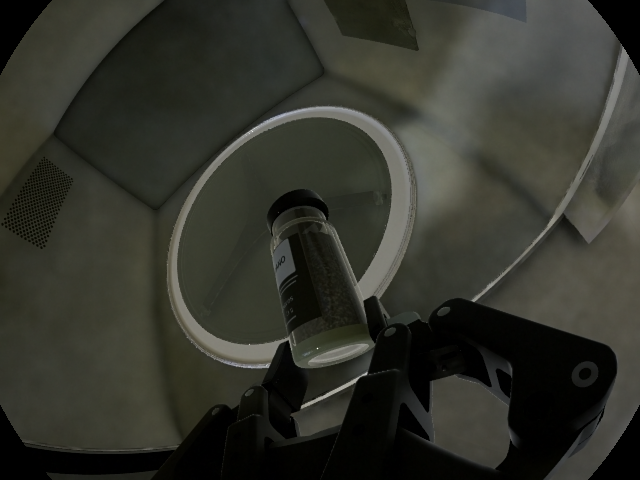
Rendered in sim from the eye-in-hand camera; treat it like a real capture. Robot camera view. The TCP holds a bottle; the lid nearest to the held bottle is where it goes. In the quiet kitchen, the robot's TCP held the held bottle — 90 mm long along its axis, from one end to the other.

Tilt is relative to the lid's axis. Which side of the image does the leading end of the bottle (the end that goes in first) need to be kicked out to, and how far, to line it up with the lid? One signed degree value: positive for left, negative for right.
11°

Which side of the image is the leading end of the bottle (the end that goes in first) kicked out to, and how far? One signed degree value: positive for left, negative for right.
-11°

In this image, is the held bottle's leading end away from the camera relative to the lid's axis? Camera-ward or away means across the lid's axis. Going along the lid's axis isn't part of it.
No

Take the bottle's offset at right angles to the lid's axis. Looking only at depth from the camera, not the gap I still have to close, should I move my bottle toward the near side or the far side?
Toward the far side.

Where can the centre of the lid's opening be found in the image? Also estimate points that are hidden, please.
(301, 223)

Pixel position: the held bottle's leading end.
(299, 226)

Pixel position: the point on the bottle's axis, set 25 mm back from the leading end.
(307, 255)

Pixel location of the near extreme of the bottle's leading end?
(288, 209)

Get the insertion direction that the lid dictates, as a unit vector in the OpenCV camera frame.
[-0.43, -0.67, 0.60]

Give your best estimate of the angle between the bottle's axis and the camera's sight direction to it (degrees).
47

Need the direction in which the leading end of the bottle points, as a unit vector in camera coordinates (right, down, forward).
[-0.26, -0.73, 0.63]

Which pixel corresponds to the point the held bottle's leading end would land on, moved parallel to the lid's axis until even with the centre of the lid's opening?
(296, 221)

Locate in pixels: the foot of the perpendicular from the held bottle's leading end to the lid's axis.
(304, 228)

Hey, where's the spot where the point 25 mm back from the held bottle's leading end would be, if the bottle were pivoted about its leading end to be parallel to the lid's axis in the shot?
(314, 252)
